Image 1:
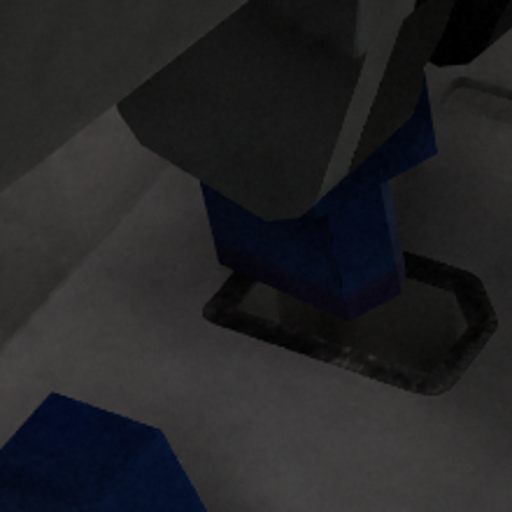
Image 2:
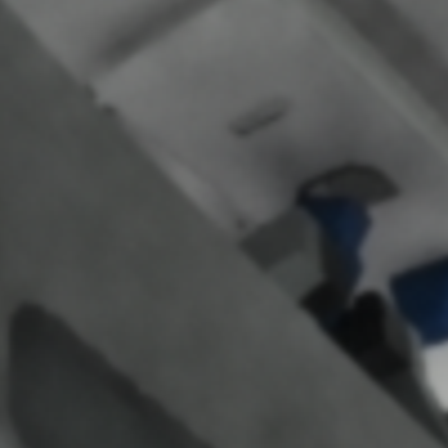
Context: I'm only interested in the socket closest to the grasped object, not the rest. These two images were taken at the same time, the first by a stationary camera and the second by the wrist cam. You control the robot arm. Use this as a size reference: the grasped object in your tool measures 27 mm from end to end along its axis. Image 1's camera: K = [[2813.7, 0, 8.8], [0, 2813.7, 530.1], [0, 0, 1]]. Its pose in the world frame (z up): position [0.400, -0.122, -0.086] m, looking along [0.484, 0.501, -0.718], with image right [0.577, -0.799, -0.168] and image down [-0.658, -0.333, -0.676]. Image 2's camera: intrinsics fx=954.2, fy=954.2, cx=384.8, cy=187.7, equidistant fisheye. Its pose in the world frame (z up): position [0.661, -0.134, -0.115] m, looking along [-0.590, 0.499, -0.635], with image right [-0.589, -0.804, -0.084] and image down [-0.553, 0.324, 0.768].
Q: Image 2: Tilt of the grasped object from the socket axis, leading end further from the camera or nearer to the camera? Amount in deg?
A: nearer, 2°
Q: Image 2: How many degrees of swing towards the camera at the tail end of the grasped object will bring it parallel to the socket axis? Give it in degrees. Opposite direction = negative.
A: 2
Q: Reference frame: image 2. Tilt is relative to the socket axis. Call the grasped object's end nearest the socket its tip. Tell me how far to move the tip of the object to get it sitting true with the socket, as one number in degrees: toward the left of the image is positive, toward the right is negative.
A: 14°
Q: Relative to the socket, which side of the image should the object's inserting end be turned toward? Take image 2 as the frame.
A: Left
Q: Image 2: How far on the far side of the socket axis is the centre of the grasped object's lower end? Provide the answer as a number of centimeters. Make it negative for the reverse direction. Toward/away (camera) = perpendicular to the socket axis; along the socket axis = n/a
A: 0.26
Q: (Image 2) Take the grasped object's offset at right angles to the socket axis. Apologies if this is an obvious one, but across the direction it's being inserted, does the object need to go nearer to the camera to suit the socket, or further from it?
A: nearer
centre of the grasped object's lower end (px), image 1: [320, 272]
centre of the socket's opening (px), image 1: [359, 304]
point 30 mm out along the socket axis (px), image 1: [328, 11]
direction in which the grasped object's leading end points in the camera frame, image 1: [0.24, 0.82, 0.53]
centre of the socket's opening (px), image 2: [343, 192]
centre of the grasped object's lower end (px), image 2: [331, 207]
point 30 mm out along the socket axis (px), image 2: [326, 308]
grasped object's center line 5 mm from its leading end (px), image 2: [322, 224]
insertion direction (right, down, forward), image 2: [0.08, -0.77, 0.64]
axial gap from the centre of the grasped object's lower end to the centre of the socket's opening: 0.26 cm
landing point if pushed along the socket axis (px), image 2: [332, 198]
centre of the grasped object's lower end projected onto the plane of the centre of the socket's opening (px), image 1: [322, 295]
